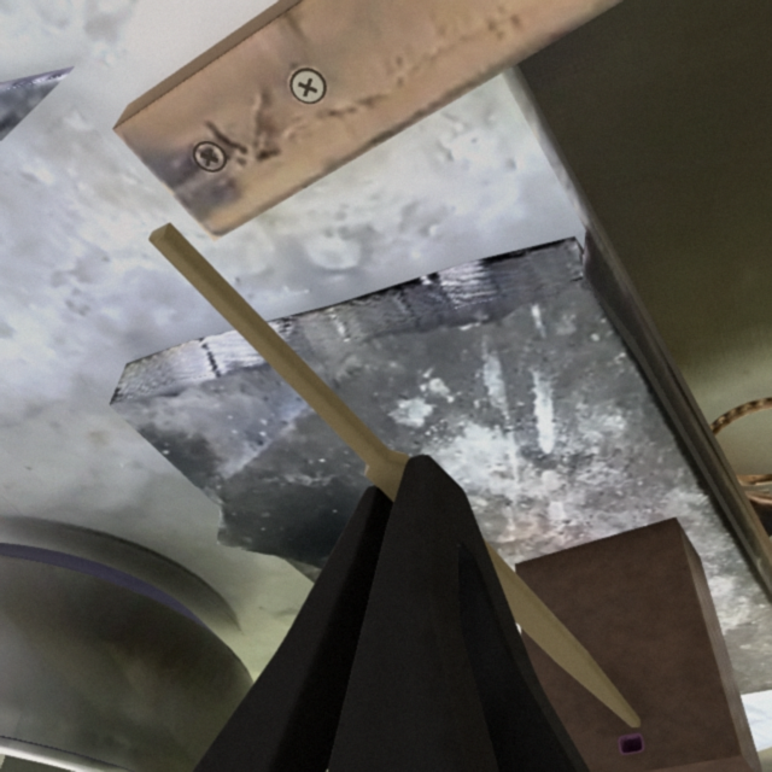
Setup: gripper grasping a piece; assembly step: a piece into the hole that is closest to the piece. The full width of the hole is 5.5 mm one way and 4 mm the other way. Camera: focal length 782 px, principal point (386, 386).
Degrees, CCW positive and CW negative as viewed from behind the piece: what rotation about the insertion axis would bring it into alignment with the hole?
7°
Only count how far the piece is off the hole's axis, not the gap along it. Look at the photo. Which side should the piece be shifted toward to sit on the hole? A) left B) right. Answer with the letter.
A
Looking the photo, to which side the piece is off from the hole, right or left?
Right
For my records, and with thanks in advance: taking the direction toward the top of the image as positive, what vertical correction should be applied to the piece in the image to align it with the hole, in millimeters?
-2.5 mm
